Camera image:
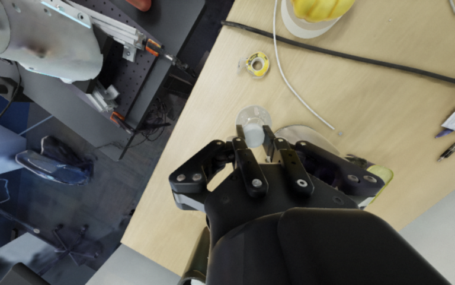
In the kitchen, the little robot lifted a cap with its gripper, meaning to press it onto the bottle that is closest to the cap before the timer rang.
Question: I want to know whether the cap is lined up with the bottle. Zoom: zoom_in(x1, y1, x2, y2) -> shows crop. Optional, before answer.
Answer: zoom_in(210, 80, 310, 180)
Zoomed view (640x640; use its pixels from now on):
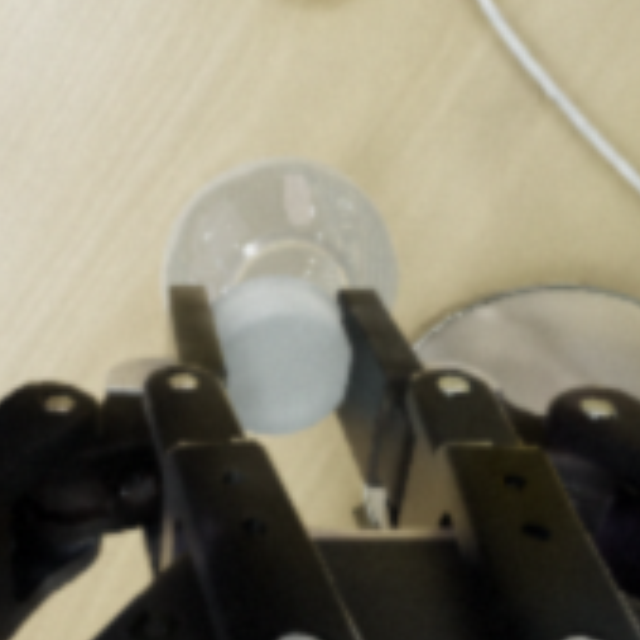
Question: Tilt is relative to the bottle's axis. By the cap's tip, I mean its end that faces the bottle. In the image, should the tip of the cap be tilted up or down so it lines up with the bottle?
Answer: down
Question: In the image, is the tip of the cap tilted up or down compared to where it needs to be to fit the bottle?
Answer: up
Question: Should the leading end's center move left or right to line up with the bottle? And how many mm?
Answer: 6 mm right
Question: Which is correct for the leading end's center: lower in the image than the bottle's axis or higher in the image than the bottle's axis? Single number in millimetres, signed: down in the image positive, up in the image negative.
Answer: 4
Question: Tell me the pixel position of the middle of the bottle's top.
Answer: (289, 299)
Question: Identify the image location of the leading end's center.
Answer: (270, 344)
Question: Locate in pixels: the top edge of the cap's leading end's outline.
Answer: (277, 274)
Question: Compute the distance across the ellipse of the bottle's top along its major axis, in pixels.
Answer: 114
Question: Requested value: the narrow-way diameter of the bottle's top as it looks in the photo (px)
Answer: 109
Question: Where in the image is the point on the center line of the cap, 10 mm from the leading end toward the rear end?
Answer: (277, 371)
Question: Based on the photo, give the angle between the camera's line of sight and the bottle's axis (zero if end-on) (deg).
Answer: 9
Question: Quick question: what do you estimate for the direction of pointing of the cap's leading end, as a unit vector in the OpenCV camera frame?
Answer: [0.01, -0.54, 0.84]
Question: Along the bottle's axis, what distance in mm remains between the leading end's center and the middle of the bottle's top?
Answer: Hard to tell when looking along the axis: about 16 to 37 mm. A look from the side would help.
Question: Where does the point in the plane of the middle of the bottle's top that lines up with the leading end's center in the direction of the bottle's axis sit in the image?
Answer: (262, 317)
